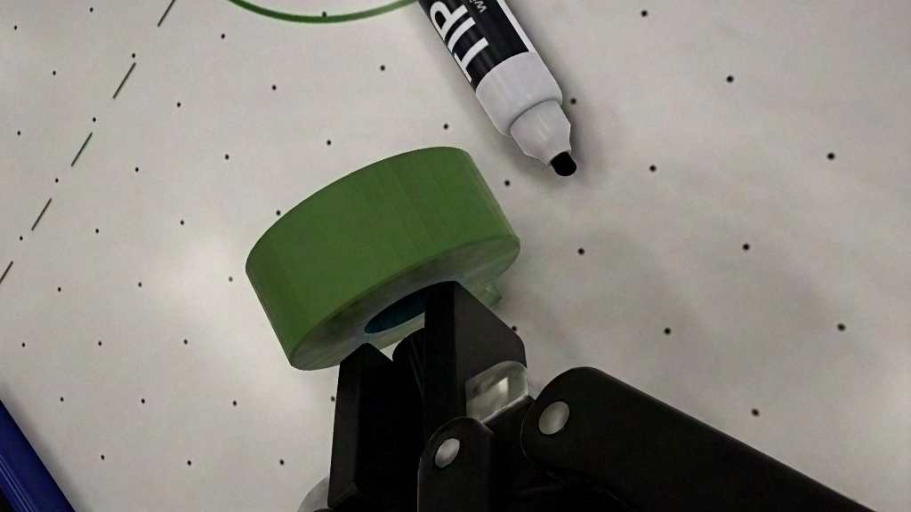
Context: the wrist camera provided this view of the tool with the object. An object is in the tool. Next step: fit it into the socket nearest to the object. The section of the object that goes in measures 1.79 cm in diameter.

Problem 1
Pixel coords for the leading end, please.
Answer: (430, 344)
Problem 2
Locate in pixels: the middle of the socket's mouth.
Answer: (409, 307)
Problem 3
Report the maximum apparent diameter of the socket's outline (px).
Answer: 102
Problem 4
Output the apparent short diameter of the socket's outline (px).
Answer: 23
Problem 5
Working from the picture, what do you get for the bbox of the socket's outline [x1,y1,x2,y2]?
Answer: [364, 281, 454, 333]
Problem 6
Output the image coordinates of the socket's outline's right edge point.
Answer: (454, 283)
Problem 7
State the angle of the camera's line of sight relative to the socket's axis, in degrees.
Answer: 77
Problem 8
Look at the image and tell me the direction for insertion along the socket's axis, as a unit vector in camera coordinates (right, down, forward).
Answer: [-0.47, -0.84, 0.25]
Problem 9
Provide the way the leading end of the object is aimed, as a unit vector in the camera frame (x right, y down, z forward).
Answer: [-0.33, -0.78, 0.53]
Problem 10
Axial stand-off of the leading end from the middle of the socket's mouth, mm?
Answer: 8 mm
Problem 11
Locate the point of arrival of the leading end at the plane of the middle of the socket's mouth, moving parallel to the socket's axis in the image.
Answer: (410, 307)
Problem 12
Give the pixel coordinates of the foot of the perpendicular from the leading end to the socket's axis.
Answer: (429, 344)
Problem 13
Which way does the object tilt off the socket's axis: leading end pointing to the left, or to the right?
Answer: Right
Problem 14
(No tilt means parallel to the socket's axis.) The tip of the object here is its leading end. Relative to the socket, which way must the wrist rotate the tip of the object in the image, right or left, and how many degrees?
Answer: Left, 7 degrees
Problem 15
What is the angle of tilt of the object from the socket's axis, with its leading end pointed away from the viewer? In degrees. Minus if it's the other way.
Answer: 17
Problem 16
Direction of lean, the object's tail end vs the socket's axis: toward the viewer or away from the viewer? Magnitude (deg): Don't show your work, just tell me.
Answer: 17 deg toward
